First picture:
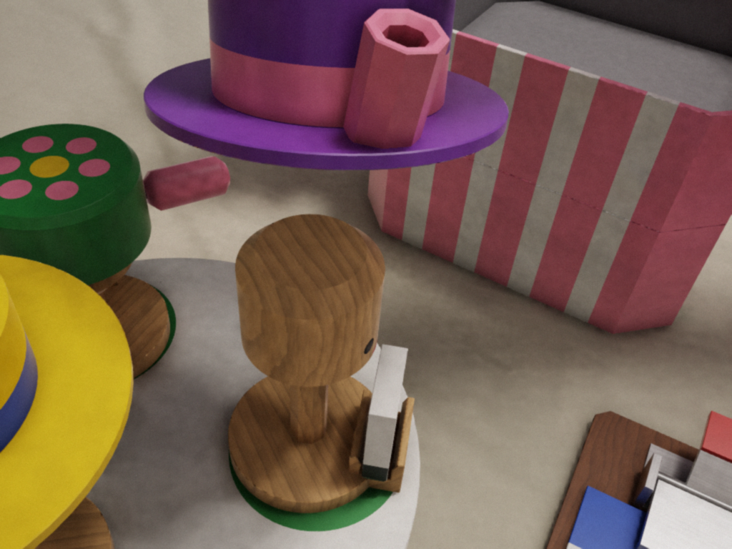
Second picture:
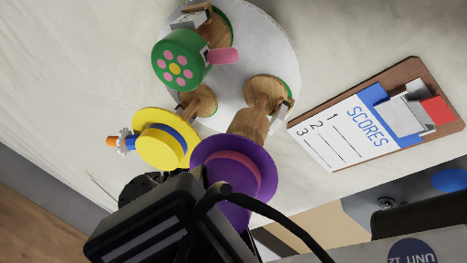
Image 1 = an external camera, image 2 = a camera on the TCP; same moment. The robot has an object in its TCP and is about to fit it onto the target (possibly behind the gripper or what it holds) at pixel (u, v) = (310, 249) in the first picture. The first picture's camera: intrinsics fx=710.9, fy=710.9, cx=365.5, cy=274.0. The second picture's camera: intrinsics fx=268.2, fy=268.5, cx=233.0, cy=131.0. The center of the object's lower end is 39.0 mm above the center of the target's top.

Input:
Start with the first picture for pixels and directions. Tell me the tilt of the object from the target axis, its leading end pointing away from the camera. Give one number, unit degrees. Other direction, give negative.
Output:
-14
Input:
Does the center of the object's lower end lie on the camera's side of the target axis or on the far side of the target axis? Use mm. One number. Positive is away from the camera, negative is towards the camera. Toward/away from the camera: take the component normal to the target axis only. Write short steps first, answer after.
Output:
The first picture: leading end at (328, 105), target at (310, 249)
The second picture: leading end at (232, 173), target at (242, 142)
Let g be the gap along the axis, d the offset away from the first picture's camera, and s the offset to the right in the first picture
s ≈ 3.4 mm
In the first picture it looks 31.1 mm out along the axis: 0.74 g + 0.67 d - 0.01 s = 31.1
In the second picture it looks 26.5 mm out along the axis: 0.74 g - 0.67 d - 0.05 s = 26.5
Solving: g = 39.1 mm, d = 3.3 mm
So: +3.3
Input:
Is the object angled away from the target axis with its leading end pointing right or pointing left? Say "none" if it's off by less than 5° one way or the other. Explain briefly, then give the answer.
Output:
Leading end at (328, 105)
20 mm back along its center line: (332, 7)
If it were straight, that would be at (331, 15)
The difference has a component of 0.7 px right
At about 5.05 px/mm, that's 0.7 / 5.05 = 0.1 mm
Its tail end leans asin(0.1 / 20) = 0° that way
So: none
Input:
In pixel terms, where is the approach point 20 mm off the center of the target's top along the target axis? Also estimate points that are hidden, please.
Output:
(311, 185)
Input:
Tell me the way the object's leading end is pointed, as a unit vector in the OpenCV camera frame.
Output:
[-0.06, 0.87, 0.49]
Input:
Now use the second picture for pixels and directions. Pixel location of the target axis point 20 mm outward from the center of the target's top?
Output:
(235, 158)
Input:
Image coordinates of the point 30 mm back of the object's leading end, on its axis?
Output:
(221, 197)
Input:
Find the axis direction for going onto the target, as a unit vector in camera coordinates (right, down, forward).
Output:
[0.34, -0.64, 0.69]
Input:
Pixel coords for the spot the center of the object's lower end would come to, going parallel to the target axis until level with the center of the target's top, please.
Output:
(246, 142)
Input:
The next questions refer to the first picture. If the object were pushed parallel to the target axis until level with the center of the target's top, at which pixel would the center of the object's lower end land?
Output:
(324, 241)
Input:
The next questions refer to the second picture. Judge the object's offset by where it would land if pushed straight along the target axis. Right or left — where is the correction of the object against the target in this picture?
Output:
Left
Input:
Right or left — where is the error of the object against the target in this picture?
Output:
Right
